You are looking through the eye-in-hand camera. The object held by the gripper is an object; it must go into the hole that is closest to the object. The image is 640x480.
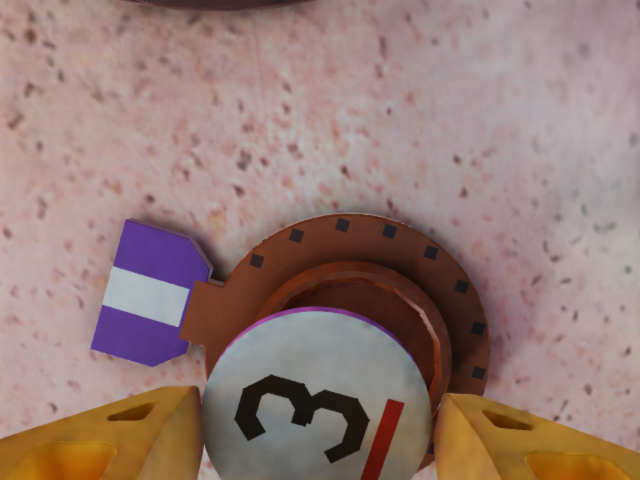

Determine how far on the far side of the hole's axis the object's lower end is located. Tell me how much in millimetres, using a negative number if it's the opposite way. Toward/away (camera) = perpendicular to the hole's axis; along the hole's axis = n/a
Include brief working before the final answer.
Leading end at (316, 413), hole at (350, 367)
Gap along the axis ≈ 30.6 mm
Pushed straight in, it lands at (315, 356)
Its miss has a component of 15.1 px towards the camera
Scale that way ≈ 4.1 px/mm
Offset = 15.1 / 4.1 = 3.7 mm
So: -3.7
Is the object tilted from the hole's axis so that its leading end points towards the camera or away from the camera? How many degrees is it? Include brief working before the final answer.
If it were straight, the object would be seen about 24° from end-on
It's seen about 28° from end-on
Its rear end leans 28 - 24 = 4° away from the camera, so its leading end points towards the camera
So: 4 degrees towards
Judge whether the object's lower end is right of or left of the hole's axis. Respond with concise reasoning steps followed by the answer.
Leading end at (316, 413), hole at (350, 367)
Gap along the axis ≈ 30.6 mm
Pushed straight in, it lands at (315, 356)
Its miss has a component of 33.8 px left
Scale that way ≈ 4.24 px/mm
Offset = 33.8 / 4.24 = 8.0 mm
So: left
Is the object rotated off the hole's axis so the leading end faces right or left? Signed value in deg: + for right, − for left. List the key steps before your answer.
Leading end at (316, 413)
10 mm back along its center line: (315, 443)
If it were straight, that would be at (316, 440)
The difference has a component of 1.7 px left
At about 6.22 px/mm, that's 1.7 / 6.22 = 0.3 mm
Its rear end leans asin(0.3 / 10) = 2° that way, so its leading end points right
So: +2
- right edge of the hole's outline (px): (440, 357)
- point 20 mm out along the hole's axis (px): (357, 403)
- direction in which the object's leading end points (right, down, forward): [0.01, -0.18, 0.98]
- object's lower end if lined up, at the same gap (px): (362, 427)
